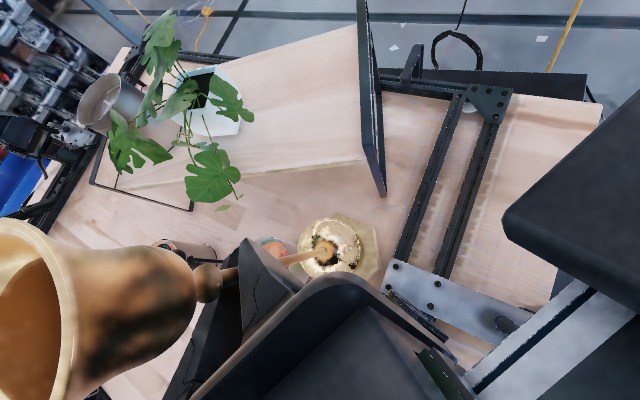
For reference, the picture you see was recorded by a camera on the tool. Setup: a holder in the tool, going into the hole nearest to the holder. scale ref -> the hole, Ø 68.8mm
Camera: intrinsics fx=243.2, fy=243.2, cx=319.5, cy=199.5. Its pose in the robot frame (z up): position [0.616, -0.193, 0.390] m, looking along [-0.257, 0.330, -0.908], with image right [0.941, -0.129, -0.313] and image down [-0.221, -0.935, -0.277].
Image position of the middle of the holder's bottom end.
[328, 249]
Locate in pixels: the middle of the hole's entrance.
[339, 251]
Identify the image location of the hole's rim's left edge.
[317, 251]
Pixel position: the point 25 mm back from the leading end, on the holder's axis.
[323, 251]
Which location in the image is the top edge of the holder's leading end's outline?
[327, 218]
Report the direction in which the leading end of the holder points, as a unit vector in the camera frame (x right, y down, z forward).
[0.22, 0.15, 0.96]
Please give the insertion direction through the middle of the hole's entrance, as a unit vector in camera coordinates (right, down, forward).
[0.31, 0.28, 0.91]
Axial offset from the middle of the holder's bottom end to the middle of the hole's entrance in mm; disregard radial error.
Hard to tell from nearly end-on: about 77 to 114 mm. A look from the side would help.
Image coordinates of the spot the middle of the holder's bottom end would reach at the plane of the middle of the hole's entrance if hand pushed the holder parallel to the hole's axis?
[346, 255]
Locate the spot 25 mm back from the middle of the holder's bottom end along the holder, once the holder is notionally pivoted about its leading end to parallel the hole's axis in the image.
[321, 247]
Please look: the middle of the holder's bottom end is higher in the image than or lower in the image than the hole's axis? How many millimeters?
6.2 mm lower
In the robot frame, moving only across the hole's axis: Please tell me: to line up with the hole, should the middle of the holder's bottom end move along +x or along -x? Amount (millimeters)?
7.9 mm -x
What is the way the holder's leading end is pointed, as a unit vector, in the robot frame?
[-0.07, 0.15, -0.99]
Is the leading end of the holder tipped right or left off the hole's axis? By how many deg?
5 degrees left
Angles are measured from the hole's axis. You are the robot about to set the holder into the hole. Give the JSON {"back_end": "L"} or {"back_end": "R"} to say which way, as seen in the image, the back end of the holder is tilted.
{"back_end": "R"}
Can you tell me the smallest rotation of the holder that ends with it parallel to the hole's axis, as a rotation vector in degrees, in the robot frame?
[-9, -4, 0]
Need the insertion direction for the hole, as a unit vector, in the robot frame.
[0.00, 0.00, -1.00]
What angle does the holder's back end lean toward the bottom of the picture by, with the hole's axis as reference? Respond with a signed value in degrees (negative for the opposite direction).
8
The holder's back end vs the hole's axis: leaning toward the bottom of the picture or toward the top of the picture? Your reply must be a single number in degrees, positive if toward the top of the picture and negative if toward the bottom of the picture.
-8
